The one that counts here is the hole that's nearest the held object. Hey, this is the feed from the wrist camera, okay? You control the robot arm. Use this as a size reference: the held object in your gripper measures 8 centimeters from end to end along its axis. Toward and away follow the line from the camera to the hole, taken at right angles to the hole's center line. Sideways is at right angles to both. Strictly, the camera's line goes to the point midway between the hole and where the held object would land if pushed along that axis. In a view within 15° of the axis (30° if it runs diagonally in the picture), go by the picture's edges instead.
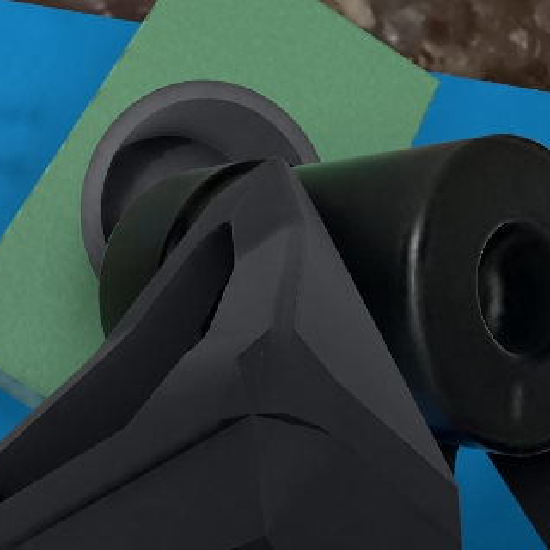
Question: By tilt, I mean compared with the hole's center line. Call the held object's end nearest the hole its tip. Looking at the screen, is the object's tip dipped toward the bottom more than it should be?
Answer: No

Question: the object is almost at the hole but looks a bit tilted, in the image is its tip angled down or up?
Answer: its tip is angled up.

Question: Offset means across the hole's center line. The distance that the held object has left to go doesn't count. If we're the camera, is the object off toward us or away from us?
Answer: toward us

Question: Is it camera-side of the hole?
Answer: Yes.

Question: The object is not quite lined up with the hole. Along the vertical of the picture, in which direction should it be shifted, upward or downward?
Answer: Upward

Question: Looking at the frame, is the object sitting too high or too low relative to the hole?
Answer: Too low

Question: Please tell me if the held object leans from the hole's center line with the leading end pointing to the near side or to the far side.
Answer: Near side

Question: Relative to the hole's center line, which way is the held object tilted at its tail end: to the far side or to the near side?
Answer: Far side

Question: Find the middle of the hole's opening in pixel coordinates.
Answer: [211, 207]

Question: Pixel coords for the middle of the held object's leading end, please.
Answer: [198, 285]

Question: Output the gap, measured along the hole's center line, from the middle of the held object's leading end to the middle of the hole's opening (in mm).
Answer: 6

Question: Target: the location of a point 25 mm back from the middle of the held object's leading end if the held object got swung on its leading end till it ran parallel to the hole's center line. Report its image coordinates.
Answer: [239, 269]

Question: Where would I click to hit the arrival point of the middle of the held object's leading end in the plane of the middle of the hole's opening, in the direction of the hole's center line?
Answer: [190, 288]

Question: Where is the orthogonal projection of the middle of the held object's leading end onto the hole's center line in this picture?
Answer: [219, 201]
